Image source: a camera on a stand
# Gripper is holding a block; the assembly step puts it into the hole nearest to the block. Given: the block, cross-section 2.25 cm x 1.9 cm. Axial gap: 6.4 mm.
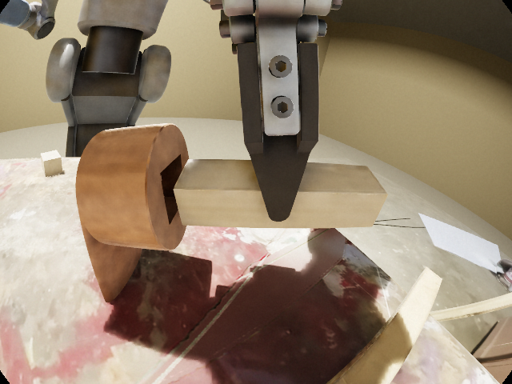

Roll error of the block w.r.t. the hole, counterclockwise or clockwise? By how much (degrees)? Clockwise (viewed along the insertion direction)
12.1° counterclockwise
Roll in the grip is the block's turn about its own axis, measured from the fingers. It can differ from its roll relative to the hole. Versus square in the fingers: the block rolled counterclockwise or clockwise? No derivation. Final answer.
Counterclockwise
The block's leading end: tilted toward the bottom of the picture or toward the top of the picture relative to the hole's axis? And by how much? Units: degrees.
1.0° up
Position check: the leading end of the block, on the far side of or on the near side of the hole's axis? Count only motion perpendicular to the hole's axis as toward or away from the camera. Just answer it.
Near side
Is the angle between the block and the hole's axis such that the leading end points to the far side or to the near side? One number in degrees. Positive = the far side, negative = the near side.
0.4
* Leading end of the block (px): [184, 191]
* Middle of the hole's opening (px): [174, 186]
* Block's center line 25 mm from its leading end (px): [242, 192]
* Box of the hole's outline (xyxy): [160, 153, 185, 225]
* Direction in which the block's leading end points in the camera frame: [-1.00, -0.02, -0.03]
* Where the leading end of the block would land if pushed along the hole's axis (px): [170, 190]
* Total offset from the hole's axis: 5.2 mm
